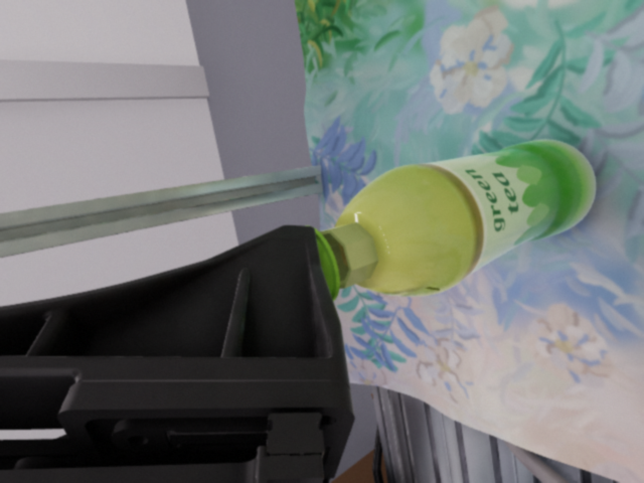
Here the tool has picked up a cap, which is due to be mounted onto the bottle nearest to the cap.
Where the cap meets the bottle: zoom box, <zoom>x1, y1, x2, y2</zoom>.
<zoom>270, 200, 400, 330</zoom>
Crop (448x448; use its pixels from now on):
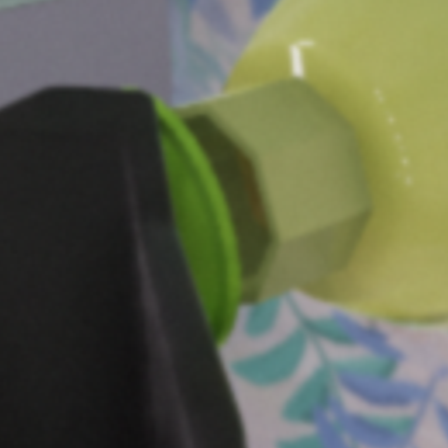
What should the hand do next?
Tilt the cap's rear end 5.5° nearer to the camera, pivoting on its leading end. Then slide it straight on.
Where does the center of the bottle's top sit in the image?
(205, 205)
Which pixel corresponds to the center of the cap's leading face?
(157, 222)
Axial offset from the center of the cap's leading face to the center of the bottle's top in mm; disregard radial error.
8 mm
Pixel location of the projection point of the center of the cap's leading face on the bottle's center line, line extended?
(157, 222)
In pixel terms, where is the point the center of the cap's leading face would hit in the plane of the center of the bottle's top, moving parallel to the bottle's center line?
(206, 205)
